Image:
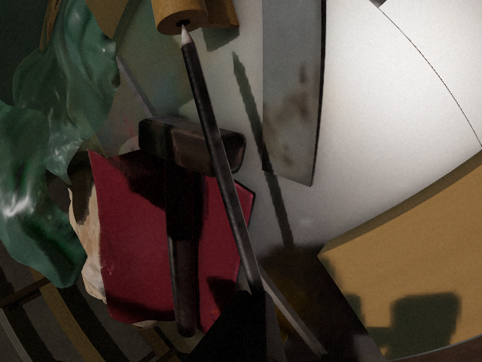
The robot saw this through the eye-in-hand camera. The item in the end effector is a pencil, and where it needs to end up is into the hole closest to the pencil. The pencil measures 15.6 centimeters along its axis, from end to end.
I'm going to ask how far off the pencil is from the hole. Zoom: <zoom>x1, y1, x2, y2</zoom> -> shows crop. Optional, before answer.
<zoom>130, 0, 230, 100</zoom>
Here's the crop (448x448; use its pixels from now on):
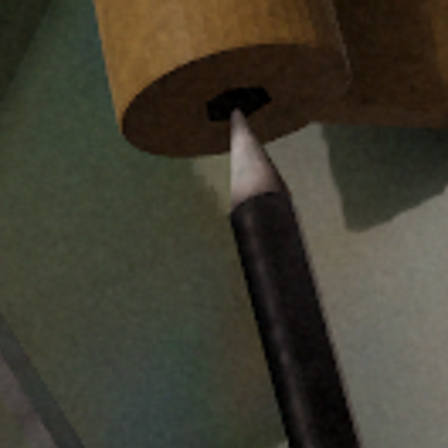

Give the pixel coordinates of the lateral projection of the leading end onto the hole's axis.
(246, 146)

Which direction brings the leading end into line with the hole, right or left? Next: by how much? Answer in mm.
right, 0.1 mm

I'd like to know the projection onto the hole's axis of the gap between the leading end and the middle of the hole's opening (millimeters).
5.9 mm

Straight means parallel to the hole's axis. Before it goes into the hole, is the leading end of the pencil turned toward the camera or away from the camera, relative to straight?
away

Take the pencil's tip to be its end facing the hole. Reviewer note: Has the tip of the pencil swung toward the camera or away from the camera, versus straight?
The tip has swung 4° away from the camera.

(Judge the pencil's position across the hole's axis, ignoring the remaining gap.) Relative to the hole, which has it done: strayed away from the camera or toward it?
toward

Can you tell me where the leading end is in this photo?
(236, 111)

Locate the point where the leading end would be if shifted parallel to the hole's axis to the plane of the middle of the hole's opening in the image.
(226, 67)

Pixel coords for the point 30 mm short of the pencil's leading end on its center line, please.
(302, 358)

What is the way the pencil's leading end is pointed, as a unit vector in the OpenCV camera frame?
[-0.27, -0.96, -0.12]

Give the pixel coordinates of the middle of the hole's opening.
(235, 104)
